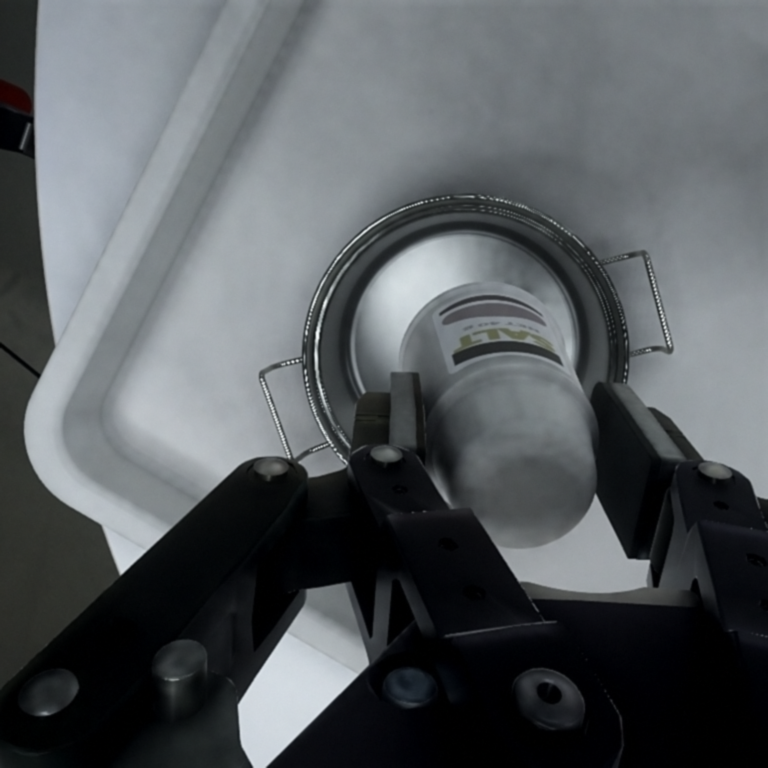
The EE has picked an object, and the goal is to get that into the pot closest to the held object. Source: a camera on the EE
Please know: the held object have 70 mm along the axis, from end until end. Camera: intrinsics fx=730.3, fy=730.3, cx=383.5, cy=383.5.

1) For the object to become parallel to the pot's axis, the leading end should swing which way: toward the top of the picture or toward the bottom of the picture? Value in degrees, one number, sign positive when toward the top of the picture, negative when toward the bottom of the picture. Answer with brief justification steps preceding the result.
Leading end at (481, 361)
50 mm back along its center line: (509, 446)
If it were straight, that would be at (487, 394)
The difference has a component of 53.7 px toward the bottom of the picture
At about 4.61 px/mm, that's 53.7 / 4.61 = 11.6 mm
Its back end leans asin(11.6 / 50) = 13° that way, so its leading end points toward the top of the picture
Final answer: -13
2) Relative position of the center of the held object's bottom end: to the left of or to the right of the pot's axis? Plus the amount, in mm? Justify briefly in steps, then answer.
Leading end at (481, 361), pot at (461, 361)
Gap along the axis ≈ 19.9 mm
Pushed straight in, it lands at (479, 352)
Its miss has a component of 17.4 px right
Scale that way ≈ 3.31 px/mm
Offset = 17.4 / 3.31 = 5.3 mm
Final answer: Right, 5.3 mm
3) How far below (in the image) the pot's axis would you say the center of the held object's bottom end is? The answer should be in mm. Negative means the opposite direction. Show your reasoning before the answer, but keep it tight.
Leading end at (481, 361), pot at (461, 361)
Gap along the axis ≈ 19.9 mm
Pushed straight in, it lands at (479, 352)
Its miss has a component of 9.2 px toward the top of the picture
Scale that way ≈ 3.26 px/mm
Offset = 9.2 / 3.26 = 2.8 mm
Final answer: -2.8
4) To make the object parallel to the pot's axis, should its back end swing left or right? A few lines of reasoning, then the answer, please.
Leading end at (481, 361)
50 mm back along its center line: (509, 446)
If it were straight, that would be at (487, 394)
The difference has a component of 24.2 px right
At about 4.77 px/mm, that's 24.2 / 4.77 = 5.1 mm
Its back end leans asin(5.1 / 50) = 6° that way, so its leading end points left
Final answer: Left
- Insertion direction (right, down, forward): [0.10, -0.17, 0.98]
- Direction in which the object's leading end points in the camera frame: [0.00, -0.39, 0.92]
